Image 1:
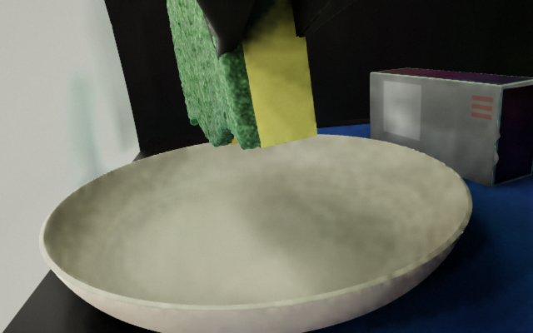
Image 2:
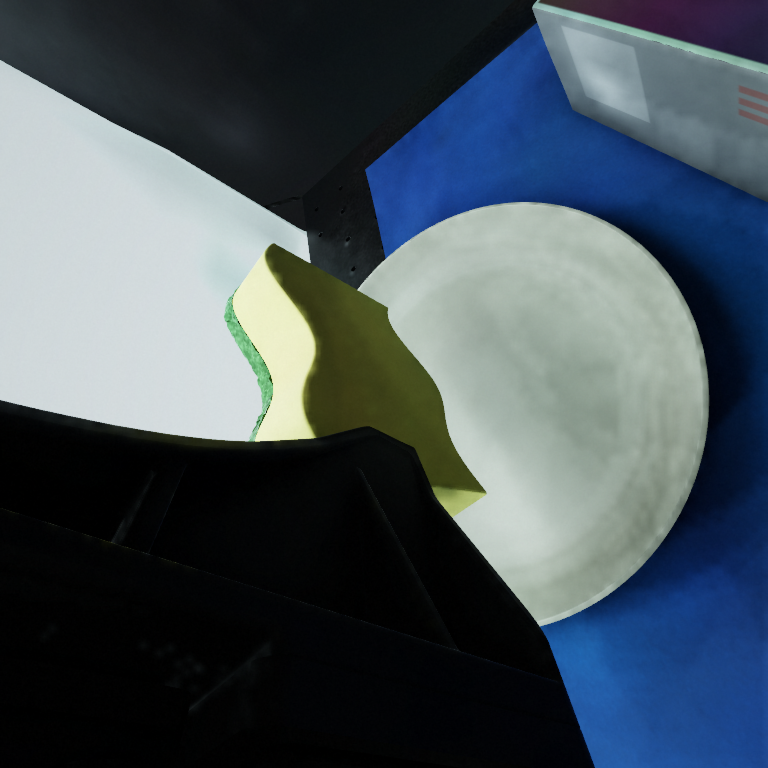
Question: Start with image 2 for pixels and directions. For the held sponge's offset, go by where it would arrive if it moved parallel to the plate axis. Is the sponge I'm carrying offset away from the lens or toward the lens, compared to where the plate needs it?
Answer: It's offset toward the lens.

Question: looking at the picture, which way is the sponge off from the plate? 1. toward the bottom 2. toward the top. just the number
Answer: 1

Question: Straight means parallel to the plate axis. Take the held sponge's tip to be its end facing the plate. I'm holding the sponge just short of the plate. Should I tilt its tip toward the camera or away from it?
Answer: Away from the camera.

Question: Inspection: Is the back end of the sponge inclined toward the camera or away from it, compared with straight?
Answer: The back end is inclined 6.6° away from the camera.

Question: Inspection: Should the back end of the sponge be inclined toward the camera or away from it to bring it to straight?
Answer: The back end should be inclined 6.6° toward the camera.
